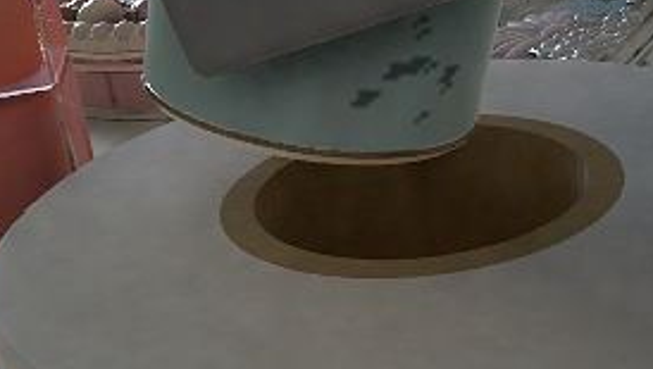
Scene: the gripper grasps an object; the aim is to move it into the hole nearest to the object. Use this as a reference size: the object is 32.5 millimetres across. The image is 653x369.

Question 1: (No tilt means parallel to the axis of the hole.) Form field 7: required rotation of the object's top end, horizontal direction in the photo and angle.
Left, 15.5°
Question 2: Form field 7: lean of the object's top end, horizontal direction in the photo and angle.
Right, 15.5°
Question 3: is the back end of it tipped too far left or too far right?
right
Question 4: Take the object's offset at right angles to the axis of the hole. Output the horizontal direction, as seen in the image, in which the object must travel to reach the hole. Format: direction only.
right
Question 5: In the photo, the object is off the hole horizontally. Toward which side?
The left side
